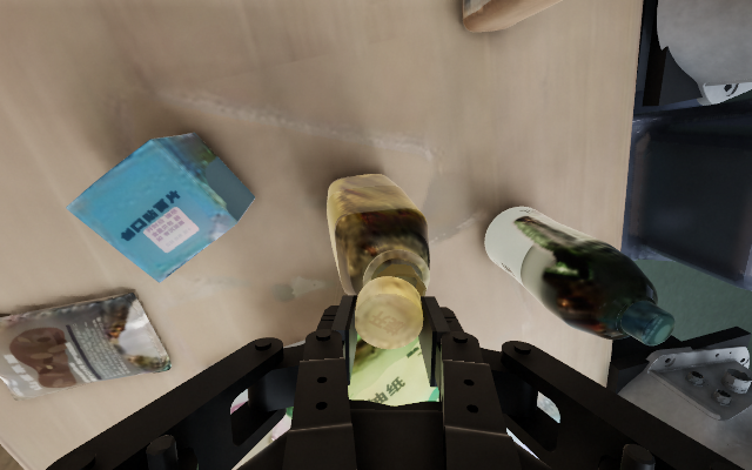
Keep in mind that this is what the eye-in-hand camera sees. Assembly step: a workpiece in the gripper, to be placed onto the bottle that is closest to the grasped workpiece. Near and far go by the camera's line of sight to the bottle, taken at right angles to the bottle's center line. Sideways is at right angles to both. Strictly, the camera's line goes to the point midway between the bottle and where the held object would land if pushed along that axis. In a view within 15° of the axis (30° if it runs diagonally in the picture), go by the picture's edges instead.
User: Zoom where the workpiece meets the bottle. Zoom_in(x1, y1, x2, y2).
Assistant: zoom_in(290, 220, 450, 380)
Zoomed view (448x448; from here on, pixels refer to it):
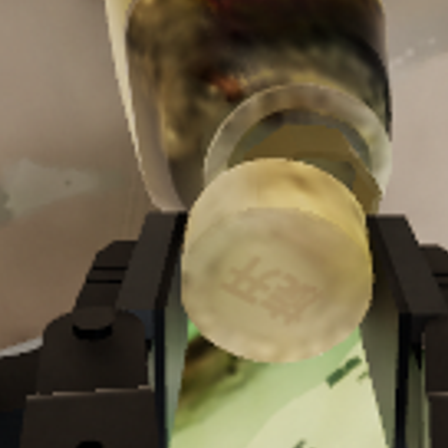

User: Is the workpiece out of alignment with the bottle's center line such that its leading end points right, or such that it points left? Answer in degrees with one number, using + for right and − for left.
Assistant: +9

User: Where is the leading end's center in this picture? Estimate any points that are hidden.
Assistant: (275, 235)

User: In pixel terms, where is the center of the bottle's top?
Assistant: (314, 212)

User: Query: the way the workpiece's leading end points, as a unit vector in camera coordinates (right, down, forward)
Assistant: [-0.01, -0.36, 0.93]

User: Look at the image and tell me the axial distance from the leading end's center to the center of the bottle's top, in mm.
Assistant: 5.7

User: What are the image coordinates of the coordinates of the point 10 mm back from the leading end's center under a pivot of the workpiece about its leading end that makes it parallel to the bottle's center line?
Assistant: (288, 269)

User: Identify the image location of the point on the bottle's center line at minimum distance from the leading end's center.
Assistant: (322, 229)

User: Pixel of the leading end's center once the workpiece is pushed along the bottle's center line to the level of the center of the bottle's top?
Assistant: (269, 217)
